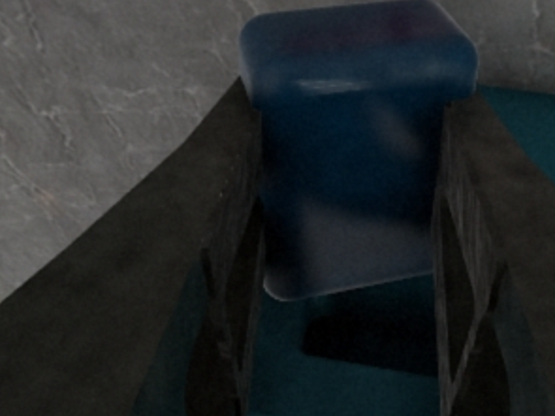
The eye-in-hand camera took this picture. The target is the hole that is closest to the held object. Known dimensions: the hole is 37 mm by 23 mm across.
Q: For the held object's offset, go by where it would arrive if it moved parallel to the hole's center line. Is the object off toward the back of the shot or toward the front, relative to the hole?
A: Toward the back

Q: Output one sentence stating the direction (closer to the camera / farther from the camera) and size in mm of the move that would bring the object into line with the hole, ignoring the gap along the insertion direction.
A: Move it 2.3 mm closer to the camera.

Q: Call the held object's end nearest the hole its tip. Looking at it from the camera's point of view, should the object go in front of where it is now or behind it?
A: front

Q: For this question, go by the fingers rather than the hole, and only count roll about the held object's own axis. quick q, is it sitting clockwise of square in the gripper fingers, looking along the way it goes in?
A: no

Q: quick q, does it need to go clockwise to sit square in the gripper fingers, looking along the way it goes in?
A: yes

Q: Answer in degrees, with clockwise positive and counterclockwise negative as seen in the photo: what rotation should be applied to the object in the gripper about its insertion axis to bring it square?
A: +18°

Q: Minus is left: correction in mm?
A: 7.9 mm

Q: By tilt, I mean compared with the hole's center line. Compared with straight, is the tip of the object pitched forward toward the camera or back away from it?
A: The tip is pitched forward toward the camera.

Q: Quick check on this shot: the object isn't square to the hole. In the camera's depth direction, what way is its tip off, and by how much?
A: Toward the camera, 14°

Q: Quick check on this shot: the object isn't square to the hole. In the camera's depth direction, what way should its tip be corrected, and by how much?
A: Away from the camera, 14°

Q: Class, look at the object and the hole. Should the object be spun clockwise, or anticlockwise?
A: clockwise

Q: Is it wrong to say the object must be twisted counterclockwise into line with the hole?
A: Yes
